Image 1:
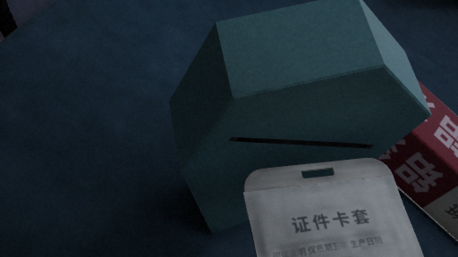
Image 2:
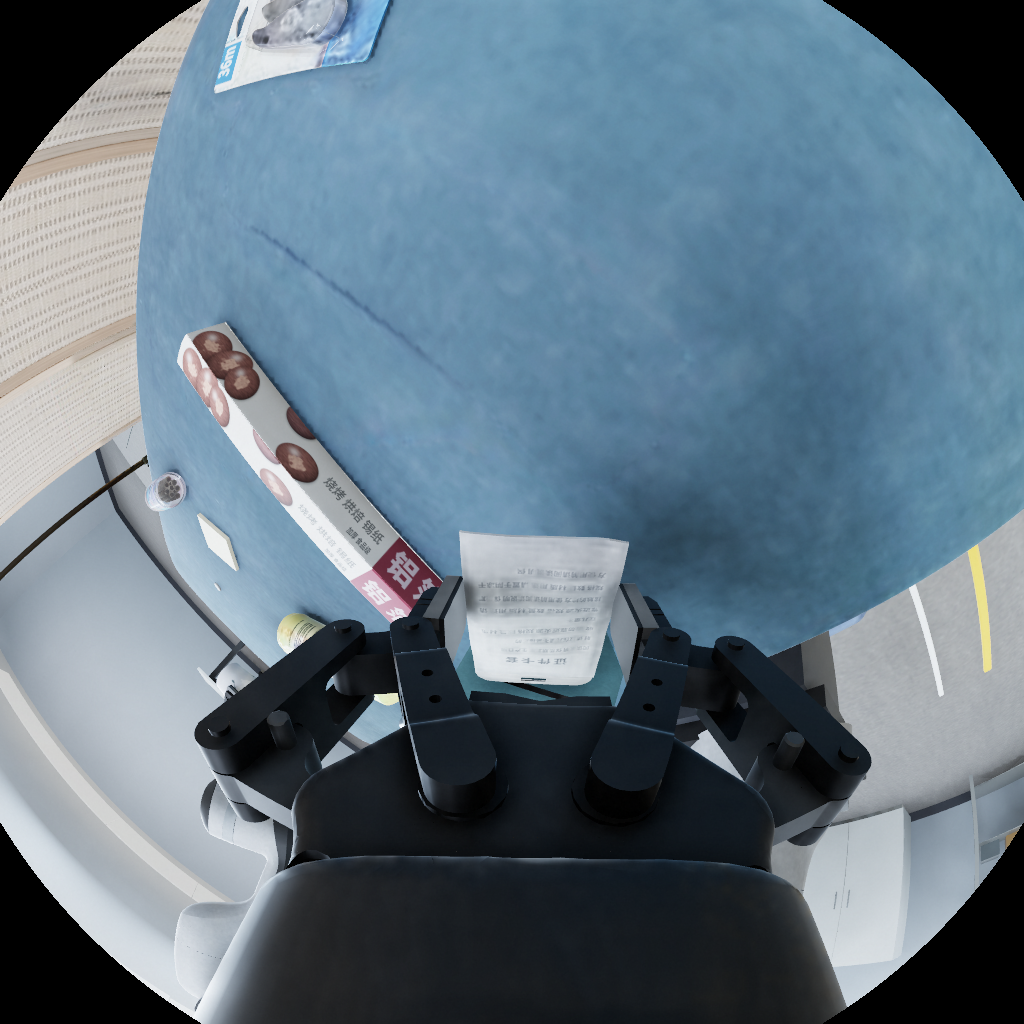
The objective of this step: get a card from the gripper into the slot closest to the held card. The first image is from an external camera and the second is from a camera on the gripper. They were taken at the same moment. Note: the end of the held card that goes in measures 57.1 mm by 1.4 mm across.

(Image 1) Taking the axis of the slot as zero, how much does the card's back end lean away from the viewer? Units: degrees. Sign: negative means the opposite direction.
-1

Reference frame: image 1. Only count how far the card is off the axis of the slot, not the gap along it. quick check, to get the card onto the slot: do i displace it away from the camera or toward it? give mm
away from the camera, 2 mm

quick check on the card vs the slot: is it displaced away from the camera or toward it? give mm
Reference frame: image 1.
toward the camera, 2 mm

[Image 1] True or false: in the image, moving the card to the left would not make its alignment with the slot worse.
True

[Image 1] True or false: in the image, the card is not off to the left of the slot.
True

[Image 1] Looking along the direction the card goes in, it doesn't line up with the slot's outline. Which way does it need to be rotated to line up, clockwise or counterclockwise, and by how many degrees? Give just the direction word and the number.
clockwise 18
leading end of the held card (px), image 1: (314, 163)
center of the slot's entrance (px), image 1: (306, 142)
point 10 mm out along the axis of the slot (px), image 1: (312, 166)
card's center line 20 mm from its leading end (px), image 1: (328, 212)
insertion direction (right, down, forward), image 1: [-0.18, -0.85, 0.49]
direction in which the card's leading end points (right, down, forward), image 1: [-0.18, -0.85, 0.50]
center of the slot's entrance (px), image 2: (533, 689)
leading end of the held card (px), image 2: (533, 683)
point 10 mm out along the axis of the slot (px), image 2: (533, 679)
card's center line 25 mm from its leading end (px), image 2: (535, 656)
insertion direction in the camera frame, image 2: [0.01, 0.80, 0.60]
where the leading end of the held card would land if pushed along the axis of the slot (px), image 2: (533, 692)
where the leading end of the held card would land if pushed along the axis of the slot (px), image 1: (307, 140)
